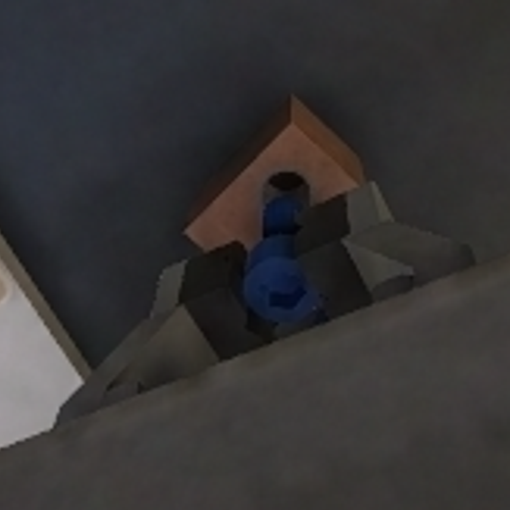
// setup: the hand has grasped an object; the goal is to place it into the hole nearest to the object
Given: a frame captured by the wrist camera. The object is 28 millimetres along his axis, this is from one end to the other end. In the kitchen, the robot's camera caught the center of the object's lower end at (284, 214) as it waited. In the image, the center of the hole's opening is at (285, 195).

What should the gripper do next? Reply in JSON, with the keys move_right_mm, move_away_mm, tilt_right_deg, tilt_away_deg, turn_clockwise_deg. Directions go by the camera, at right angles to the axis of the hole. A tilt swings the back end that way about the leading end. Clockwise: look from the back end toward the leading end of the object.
{"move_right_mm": 0.0, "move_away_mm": -3.3, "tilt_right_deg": 0, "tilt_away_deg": -6, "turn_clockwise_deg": 0}
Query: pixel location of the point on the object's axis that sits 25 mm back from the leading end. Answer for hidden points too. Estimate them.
(280, 282)
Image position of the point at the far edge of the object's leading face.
(283, 232)
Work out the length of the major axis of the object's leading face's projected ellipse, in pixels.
42 px
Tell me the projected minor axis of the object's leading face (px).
37 px
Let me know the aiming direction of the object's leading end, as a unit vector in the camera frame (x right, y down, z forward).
[0.04, -0.46, 0.89]
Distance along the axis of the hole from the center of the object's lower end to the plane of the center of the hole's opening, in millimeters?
1.7 mm
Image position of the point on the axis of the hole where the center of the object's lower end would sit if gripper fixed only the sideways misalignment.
(285, 198)
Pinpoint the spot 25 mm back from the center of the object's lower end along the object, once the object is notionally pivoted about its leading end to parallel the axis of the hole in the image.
(281, 268)
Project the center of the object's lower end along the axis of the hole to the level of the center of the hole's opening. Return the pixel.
(284, 211)
